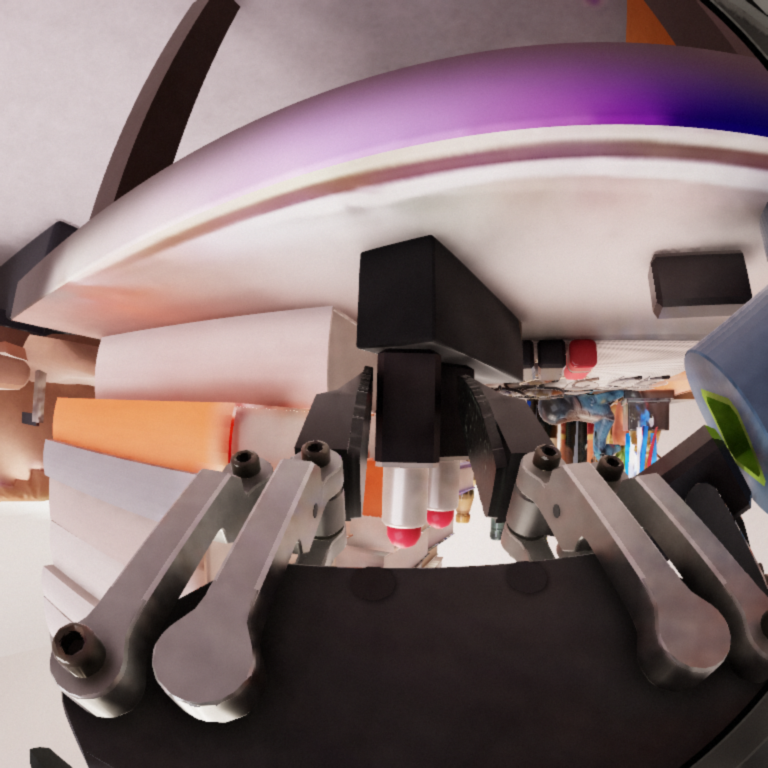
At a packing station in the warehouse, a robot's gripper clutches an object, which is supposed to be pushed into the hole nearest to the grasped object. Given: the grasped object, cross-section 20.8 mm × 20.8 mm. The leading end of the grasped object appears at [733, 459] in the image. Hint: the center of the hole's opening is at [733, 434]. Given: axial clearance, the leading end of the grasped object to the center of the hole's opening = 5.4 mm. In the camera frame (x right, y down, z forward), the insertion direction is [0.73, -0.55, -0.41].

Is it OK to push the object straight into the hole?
No. Tilt the object's rear end 12 degrees towards the camera, pivoting on its leading end. Turn it 8 degrees clockwise, as seen from its rear end. Shift the object 5.4 mm up in the image and 8.8 mm away from the camera. Then slide it straight in.
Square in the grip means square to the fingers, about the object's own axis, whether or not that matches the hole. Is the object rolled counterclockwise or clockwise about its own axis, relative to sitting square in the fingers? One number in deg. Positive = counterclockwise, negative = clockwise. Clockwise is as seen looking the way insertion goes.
8
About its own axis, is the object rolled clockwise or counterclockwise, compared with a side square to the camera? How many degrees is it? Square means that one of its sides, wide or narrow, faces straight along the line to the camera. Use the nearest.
Clockwise, 19 degrees
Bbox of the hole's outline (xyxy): [703, 395, 762, 480]
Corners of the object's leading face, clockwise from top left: [709, 420], [720, 436], [743, 478], [757, 504]
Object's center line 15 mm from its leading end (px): [687, 493]
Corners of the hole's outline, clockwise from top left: [703, 395], [732, 406], [762, 480], [732, 457]
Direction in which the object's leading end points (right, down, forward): [0.58, -0.61, -0.54]
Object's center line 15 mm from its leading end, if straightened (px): [686, 492]
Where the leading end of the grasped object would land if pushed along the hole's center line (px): [749, 447]
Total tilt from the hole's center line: 12 degrees
